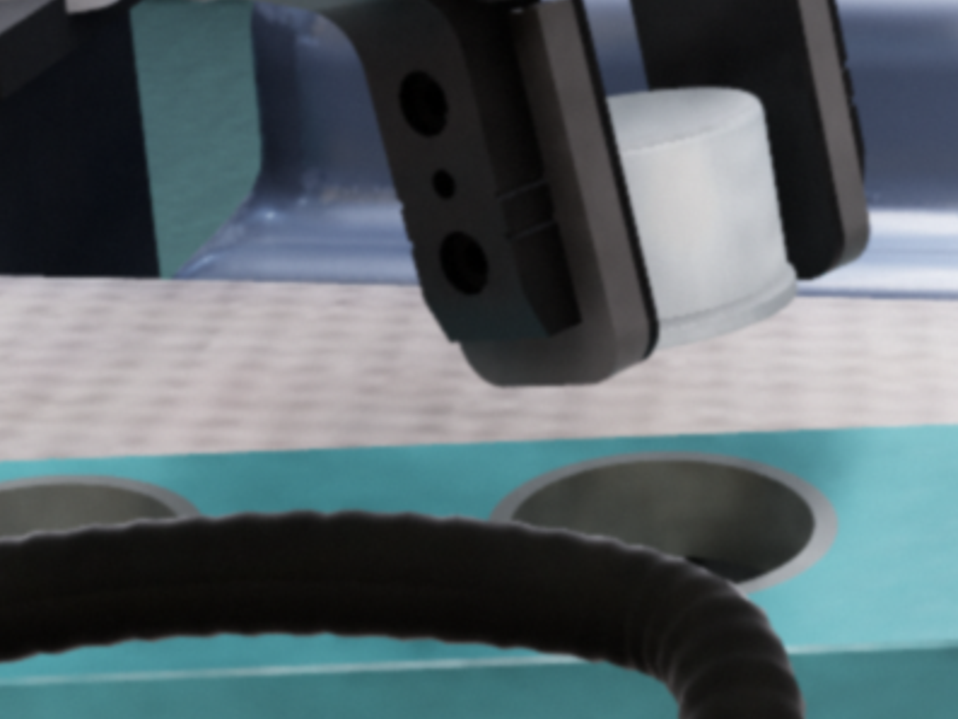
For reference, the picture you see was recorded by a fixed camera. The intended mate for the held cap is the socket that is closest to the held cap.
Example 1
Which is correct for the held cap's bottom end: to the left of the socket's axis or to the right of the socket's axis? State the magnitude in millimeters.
left, 1.4 mm
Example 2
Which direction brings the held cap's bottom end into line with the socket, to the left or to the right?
right
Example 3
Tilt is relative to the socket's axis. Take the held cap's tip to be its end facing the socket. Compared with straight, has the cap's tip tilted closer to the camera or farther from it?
Closer to the camera.
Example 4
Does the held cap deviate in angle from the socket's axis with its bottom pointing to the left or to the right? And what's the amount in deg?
right, 7°
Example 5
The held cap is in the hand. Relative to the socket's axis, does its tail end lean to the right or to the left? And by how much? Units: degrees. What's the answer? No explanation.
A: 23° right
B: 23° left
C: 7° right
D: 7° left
D
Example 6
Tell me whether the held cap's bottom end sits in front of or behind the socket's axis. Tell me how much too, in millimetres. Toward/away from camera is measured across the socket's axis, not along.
in front, 0.9 mm
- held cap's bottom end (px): (642, 312)
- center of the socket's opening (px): (661, 523)
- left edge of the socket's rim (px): (508, 527)
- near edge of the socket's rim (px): (663, 594)
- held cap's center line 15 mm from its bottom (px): (621, 178)
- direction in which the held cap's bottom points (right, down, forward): [0.16, 0.94, 0.29]
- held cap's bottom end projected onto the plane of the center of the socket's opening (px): (649, 527)
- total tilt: 10°
